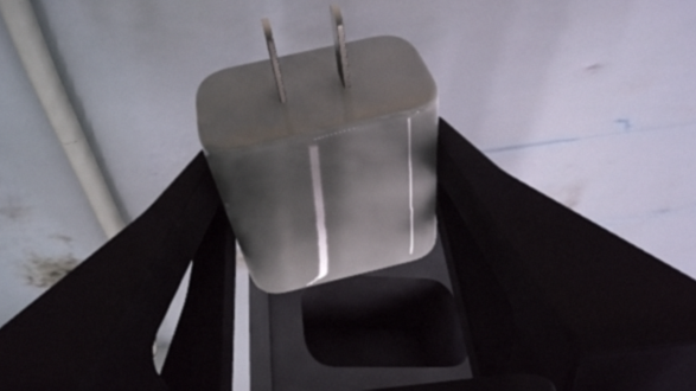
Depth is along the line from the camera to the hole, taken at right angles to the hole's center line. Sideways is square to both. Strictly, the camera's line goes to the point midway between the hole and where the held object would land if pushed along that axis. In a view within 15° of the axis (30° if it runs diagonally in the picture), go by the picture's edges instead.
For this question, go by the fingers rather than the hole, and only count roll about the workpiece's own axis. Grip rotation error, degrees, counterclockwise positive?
+8.6°

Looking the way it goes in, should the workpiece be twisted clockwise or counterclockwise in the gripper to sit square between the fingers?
It should be twisted clockwise in the gripper.

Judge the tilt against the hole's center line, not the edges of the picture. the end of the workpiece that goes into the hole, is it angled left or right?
right

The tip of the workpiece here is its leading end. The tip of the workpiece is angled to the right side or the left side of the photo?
It is angled to the right side.

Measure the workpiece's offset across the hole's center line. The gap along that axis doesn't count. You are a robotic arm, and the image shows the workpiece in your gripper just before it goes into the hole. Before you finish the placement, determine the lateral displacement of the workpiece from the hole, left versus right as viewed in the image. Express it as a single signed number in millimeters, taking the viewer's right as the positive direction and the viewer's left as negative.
-20.8 mm

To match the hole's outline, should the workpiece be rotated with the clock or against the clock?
with

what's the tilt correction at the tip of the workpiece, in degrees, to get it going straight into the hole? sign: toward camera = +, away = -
+9.2°

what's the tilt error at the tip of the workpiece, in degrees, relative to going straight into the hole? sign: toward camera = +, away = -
-9.2°
